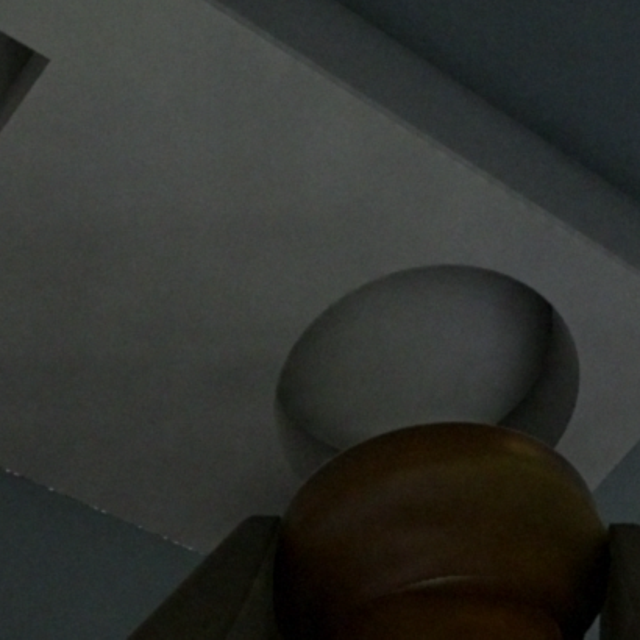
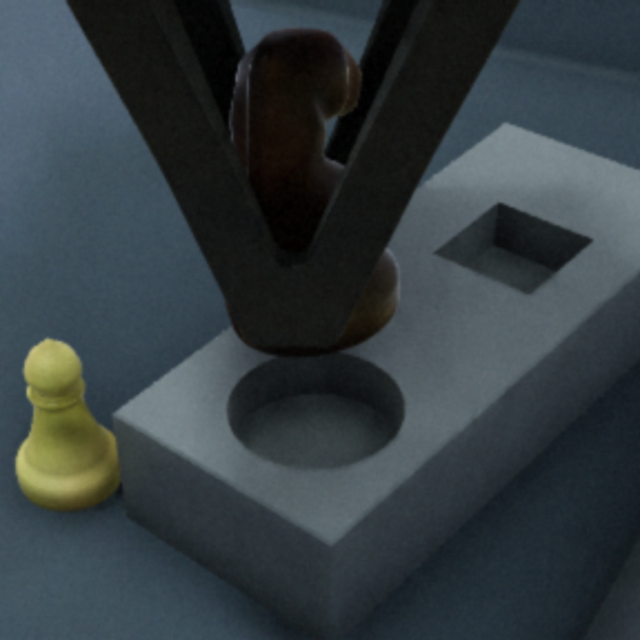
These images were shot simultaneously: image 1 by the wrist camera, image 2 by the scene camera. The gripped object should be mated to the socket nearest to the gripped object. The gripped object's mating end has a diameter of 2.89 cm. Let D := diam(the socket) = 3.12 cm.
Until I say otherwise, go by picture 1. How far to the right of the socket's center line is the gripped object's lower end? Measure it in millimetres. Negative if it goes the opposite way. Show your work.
Leading end at (436, 532), socket at (430, 399)
Gap along the axis ≈ 18.8 mm
Pushed straight in, it lands at (401, 403)
Its miss has a component of 28.6 px left
Scale that way ≈ 10.03 px/mm
Offset = 28.6 / 10.03 = 2.9 mm
=> -2.9
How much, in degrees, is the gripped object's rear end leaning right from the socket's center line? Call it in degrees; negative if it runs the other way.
-6
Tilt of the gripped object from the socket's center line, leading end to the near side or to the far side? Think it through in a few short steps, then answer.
Leading end at (436, 532)
10 mm back along its center line: (449, 630)
If it were straight, that would be at (460, 617)
The difference has a component of 9.8 px to the far side
At about 8.93 px/mm, that's 9.8 / 8.93 = 1.1 mm
Its rear end leans asin(1.1 / 10) = 6° that way, so its leading end points to the near side
=> near side
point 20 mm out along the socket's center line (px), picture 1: (472, 536)
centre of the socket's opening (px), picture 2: (315, 407)
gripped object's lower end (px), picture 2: (315, 311)
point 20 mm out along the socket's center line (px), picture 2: (315, 316)
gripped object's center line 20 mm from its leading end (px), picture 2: (298, 204)
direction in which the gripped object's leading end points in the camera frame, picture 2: [0.22, 0.74, 0.64]
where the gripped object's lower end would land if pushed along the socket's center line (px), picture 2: (315, 396)
